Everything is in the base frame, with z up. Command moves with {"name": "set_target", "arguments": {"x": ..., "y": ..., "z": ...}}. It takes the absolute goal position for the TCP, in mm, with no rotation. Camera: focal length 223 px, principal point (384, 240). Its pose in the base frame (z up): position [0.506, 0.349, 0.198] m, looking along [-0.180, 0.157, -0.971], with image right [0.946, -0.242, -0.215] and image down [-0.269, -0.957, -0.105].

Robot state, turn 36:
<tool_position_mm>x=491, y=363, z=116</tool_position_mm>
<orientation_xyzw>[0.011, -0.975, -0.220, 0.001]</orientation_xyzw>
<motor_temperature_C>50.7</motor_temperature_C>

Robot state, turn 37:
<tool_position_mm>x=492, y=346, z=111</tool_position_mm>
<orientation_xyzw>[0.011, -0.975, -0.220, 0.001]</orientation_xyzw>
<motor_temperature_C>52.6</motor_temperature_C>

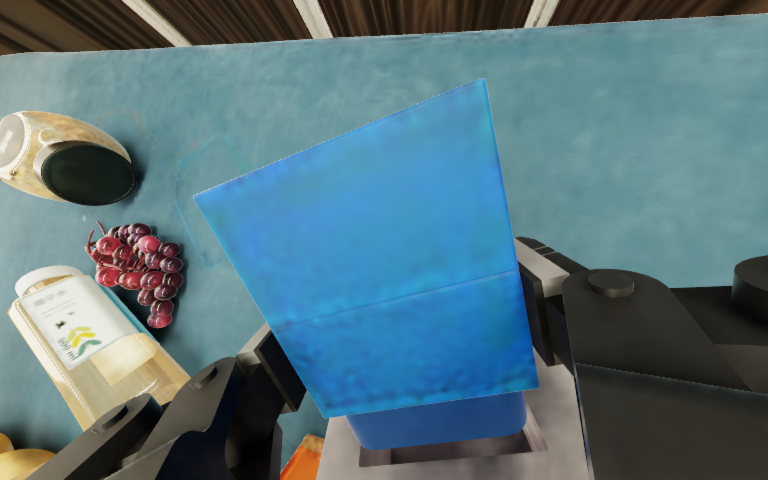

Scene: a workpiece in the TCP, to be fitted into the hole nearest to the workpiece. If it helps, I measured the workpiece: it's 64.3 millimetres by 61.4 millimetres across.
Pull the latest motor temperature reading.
52.6 C

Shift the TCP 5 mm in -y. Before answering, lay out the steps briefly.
Now at x=492, y=346, z=111
Move by x=0, y=-5, z=0
x: 492 + 0 = 492
y: 346 - 5 = 341
z: 111 + 0 = 111
So: {"name": "set_target", "arguments": {"x": 492, "y": 341, "z": 111}}
